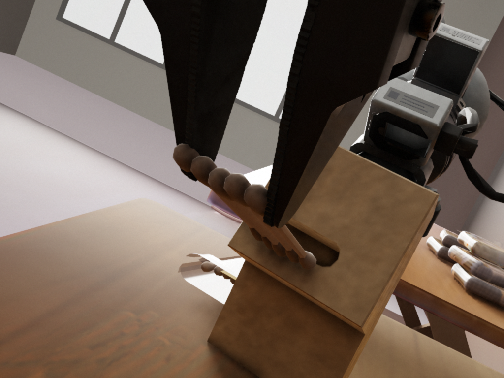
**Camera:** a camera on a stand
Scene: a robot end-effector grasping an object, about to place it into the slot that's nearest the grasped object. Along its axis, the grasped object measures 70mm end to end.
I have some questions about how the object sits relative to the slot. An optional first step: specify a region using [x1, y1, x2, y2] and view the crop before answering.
[160, 140, 370, 350]
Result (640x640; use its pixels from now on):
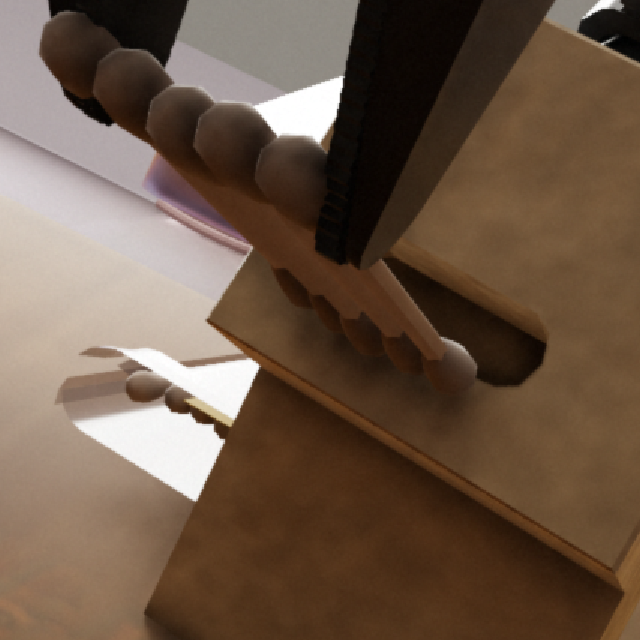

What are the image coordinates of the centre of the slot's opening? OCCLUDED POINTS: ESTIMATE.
(427, 305)

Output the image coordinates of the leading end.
(385, 339)

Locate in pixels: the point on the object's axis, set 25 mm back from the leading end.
(330, 278)

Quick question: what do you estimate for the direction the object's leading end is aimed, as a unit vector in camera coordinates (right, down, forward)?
[0.24, 0.31, 0.92]

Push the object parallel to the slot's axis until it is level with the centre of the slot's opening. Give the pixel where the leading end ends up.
(387, 341)

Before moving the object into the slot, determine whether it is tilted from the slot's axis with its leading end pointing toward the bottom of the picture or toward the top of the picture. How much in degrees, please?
1° up

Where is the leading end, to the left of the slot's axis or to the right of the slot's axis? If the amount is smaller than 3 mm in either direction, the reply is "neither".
left

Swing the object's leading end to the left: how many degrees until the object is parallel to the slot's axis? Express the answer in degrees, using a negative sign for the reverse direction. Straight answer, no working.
1

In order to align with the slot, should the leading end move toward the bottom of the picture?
no

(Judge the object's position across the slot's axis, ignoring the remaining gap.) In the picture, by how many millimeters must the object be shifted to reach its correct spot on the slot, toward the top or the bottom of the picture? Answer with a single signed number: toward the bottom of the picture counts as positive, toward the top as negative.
-3.5 mm
